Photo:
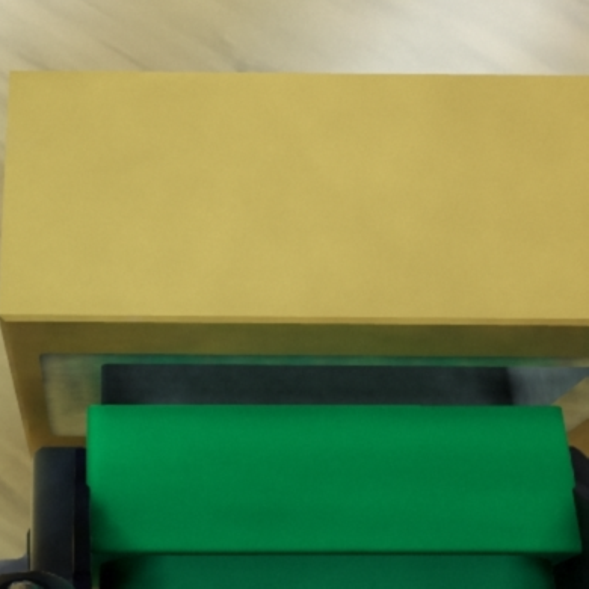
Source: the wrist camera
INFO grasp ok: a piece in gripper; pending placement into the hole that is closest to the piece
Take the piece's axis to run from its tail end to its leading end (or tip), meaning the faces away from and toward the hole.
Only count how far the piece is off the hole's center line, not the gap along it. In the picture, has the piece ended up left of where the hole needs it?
Yes
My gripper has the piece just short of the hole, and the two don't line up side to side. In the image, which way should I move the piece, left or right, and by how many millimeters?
Right, 3.4 mm
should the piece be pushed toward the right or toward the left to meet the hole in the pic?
toward the right
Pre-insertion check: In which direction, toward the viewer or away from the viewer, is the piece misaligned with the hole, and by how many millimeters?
Away from the viewer, 4.9 mm
